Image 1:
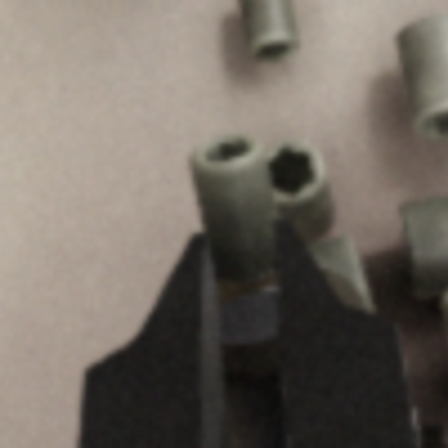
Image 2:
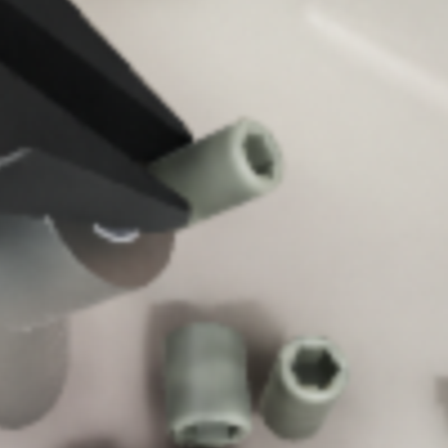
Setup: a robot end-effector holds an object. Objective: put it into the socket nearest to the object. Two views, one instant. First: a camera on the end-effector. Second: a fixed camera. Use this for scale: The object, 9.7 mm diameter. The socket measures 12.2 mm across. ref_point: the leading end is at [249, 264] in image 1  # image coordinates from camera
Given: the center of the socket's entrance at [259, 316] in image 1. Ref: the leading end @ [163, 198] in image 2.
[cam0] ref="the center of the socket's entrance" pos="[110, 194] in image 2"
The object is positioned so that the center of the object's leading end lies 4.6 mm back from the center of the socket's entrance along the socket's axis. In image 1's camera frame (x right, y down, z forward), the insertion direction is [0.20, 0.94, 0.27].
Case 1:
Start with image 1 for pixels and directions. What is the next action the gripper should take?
Swing the object's rear end 2 degrees away from the camera, pivoting on its leading end. Move the object 5.5 mm towards the camera. Then push it straight in.
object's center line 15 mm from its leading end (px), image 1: [227, 160]
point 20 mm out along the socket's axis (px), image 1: [228, 172]
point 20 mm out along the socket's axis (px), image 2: [228, 139]
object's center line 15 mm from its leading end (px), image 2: [251, 158]
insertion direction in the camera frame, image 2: [-0.67, 0.28, 0.68]
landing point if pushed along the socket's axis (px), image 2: [138, 209]
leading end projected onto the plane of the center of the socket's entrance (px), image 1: [255, 295]
